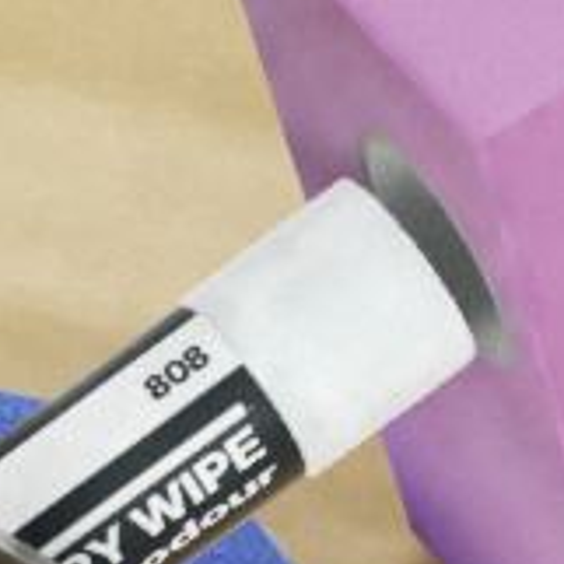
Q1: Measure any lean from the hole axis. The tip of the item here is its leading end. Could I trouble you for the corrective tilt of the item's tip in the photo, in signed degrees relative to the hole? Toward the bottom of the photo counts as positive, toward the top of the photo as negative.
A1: +5°

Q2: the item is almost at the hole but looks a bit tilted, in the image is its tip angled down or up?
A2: its tip is angled up.

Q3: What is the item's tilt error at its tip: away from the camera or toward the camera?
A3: The tip is off by 3° toward the camera.

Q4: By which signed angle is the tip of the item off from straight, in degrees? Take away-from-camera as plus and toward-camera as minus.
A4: -3°
